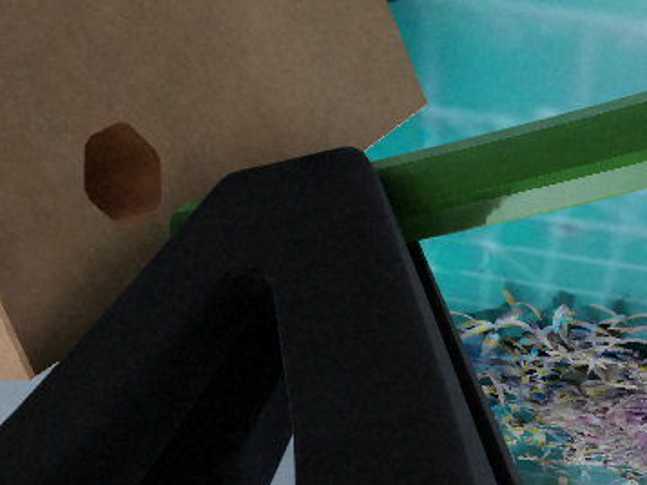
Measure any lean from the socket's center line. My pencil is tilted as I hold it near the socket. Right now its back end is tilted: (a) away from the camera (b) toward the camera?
a
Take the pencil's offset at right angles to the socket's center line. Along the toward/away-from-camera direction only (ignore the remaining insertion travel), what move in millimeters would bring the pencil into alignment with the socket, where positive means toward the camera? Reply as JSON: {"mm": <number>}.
{"mm": 2}
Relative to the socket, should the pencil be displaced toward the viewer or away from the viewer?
Toward the viewer
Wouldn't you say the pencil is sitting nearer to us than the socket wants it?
No
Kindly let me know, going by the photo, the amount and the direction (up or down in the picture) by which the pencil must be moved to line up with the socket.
Up, 8 mm
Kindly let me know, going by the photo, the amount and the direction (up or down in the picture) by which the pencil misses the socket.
Down, 8 mm
